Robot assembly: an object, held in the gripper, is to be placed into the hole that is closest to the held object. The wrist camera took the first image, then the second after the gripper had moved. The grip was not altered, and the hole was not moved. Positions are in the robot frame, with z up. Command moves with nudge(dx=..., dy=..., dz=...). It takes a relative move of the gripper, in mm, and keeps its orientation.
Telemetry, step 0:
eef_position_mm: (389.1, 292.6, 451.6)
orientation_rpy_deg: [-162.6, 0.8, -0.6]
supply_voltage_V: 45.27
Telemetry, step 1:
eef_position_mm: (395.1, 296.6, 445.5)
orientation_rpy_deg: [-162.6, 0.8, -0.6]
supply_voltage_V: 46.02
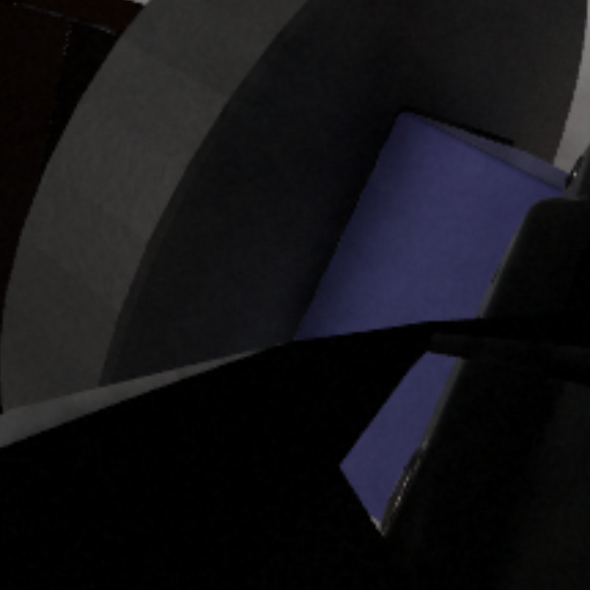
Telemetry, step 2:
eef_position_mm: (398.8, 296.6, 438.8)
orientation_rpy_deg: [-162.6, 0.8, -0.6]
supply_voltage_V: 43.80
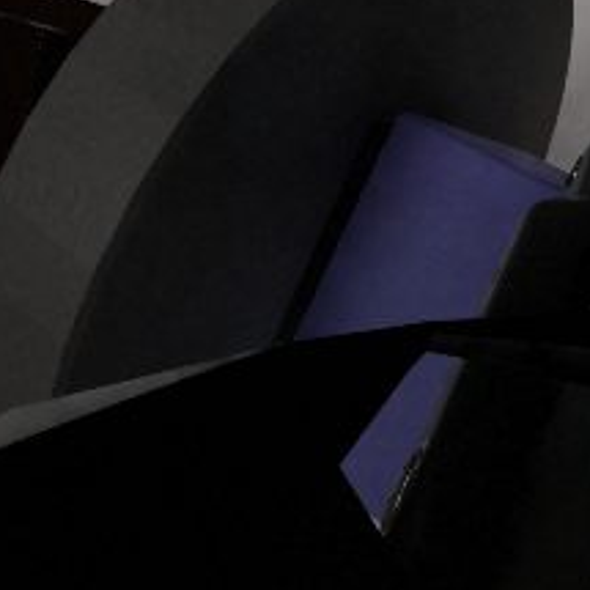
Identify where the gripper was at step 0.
(389.1, 292.6, 451.6)
